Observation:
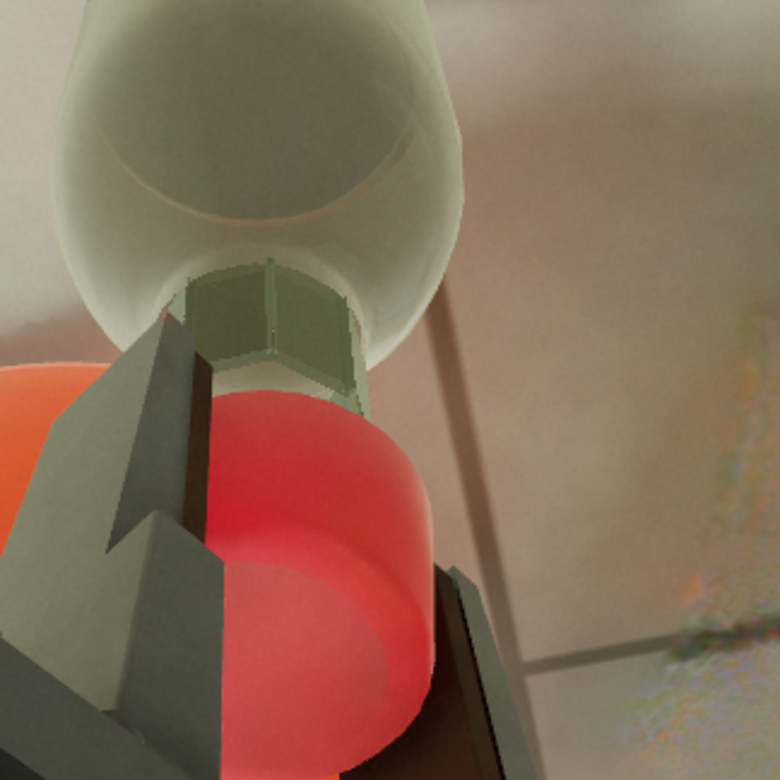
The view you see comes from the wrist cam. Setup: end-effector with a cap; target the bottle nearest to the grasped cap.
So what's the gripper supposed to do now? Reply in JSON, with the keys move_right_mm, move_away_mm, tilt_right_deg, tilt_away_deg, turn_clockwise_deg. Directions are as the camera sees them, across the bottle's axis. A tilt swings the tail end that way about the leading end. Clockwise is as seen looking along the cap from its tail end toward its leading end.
{"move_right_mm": -1.7, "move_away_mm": 2.3, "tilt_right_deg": 5, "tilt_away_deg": 3, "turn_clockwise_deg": 0}
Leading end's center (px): (274, 516)
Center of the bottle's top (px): (257, 450)
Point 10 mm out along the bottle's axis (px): (257, 507)
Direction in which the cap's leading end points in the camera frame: [0.05, -0.53, 0.85]
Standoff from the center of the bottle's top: 14.6 mm
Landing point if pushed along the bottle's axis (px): (273, 432)
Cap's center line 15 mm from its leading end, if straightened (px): (275, 618)
